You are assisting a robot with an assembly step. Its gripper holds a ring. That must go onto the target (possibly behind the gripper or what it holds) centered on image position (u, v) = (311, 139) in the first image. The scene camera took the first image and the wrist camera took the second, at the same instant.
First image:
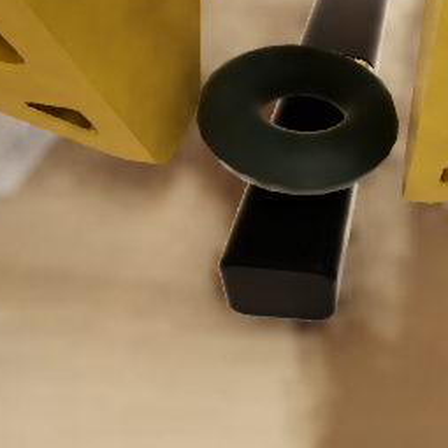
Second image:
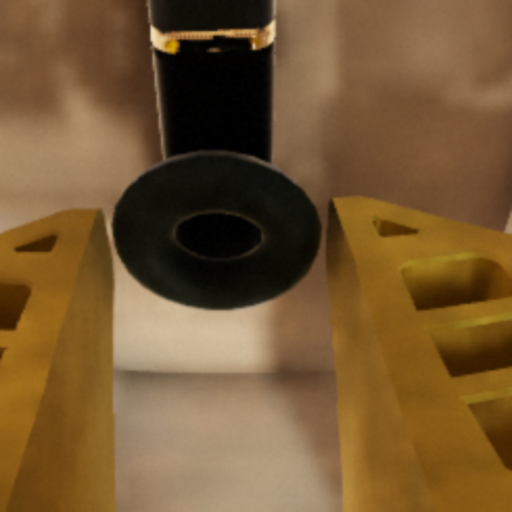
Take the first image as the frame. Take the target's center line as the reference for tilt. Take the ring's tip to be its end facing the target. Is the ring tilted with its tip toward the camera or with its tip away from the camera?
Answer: It's tilted 2° with its tip toward the camera.
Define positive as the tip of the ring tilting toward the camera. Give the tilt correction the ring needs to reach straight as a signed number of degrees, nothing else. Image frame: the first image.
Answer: -2
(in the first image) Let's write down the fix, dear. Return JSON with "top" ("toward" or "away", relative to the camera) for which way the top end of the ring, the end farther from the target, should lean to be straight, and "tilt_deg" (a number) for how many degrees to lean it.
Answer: {"top": "toward", "tilt_deg": 2}
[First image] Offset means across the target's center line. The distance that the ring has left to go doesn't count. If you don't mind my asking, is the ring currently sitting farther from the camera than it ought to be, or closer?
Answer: closer
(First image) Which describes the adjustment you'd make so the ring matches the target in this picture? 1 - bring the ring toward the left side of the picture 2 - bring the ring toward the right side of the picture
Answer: 2
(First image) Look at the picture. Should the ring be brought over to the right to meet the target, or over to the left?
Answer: right
